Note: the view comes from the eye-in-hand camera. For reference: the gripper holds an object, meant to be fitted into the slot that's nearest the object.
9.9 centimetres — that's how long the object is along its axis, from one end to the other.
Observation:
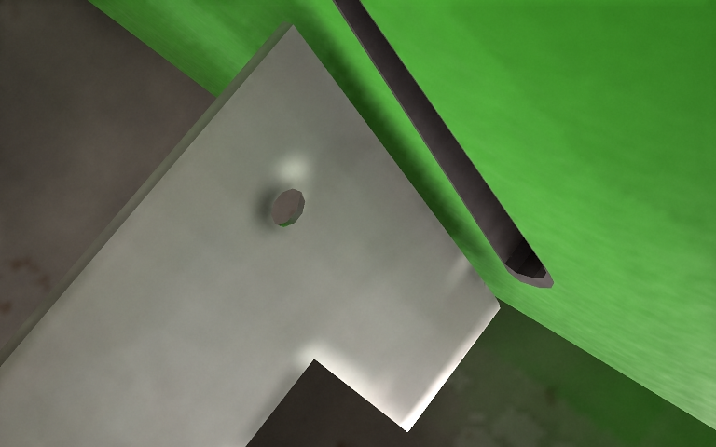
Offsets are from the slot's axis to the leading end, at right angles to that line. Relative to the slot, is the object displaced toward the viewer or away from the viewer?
Away from the viewer
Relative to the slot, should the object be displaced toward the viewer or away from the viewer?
Toward the viewer
